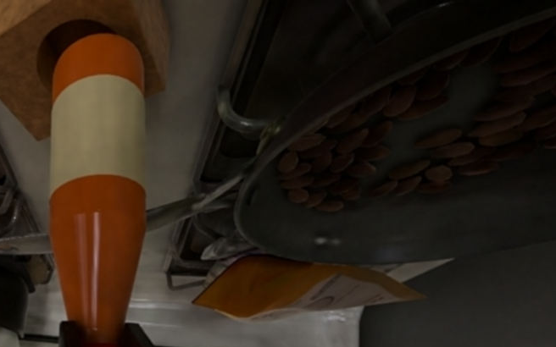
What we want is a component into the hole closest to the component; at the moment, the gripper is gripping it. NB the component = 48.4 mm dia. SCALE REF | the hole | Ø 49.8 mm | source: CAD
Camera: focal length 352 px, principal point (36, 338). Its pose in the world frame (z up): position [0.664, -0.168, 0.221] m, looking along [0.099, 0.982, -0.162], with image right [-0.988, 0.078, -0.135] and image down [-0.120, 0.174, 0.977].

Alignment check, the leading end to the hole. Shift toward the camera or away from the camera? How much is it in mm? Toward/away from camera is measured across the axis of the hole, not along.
Away, 1.1 mm
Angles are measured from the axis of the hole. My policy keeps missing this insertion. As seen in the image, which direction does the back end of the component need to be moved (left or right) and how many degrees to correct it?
Left, 6 degrees
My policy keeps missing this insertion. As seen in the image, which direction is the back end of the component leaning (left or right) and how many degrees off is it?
Right, 6 degrees
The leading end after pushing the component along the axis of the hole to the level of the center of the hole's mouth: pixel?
(98, 67)
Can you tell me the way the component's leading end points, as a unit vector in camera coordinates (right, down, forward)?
[0.03, -0.99, 0.14]
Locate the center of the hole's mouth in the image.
(81, 67)
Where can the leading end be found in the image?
(97, 73)
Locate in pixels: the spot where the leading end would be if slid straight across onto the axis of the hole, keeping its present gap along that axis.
(80, 73)
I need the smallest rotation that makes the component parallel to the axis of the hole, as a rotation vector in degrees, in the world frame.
[2, 6, 0]
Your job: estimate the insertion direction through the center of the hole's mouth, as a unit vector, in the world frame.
[0.00, 0.00, -1.00]
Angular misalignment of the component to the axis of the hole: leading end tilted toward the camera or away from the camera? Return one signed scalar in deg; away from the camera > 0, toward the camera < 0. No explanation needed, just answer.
-2
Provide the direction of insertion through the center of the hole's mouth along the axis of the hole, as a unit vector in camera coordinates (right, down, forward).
[0.14, -0.98, 0.16]
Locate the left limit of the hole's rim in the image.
(36, 63)
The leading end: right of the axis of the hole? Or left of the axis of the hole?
Right
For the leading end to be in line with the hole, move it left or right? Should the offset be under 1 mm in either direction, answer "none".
Left
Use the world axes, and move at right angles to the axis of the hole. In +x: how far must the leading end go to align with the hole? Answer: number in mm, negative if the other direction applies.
9.1
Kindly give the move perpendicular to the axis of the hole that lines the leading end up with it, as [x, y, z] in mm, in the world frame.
[9.1, 0.7, 0.0]
